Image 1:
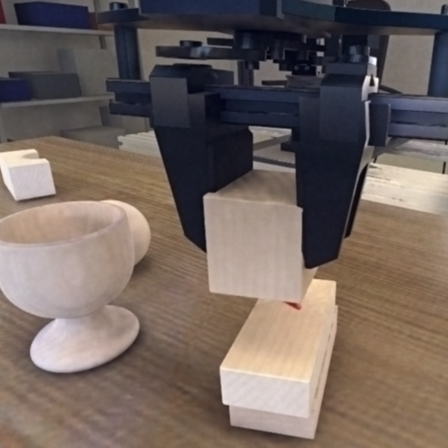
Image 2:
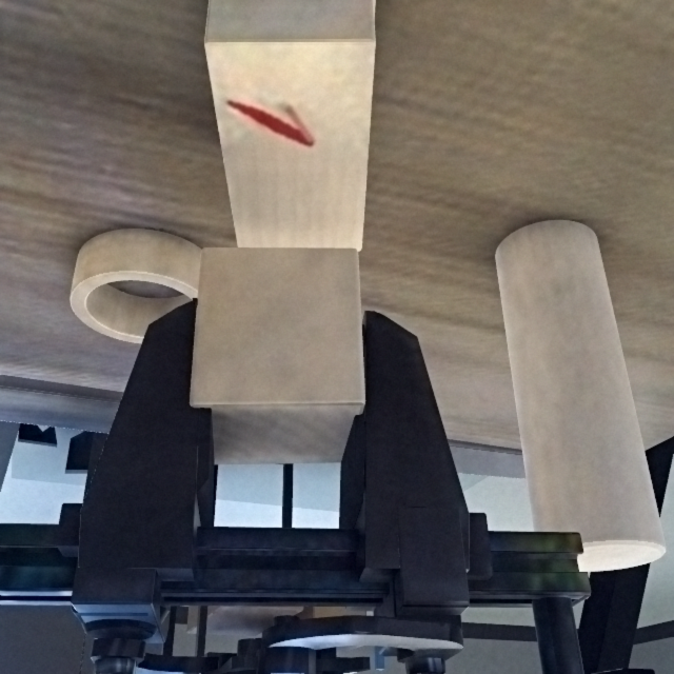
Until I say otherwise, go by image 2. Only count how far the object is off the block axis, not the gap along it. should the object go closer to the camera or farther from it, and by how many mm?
closer to the camera, 10 mm

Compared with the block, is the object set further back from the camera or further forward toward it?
Further back

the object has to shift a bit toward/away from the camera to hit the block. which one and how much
toward, 10 mm

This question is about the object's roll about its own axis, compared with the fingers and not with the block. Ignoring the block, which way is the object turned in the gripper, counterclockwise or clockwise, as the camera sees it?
It's turned counterclockwise in the gripper.

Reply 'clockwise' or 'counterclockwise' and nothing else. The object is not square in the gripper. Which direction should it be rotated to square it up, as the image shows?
clockwise

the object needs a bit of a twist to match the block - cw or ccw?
ccw

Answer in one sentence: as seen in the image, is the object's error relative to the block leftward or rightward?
Its error is leftward.

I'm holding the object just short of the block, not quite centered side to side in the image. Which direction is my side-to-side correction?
Rightward.
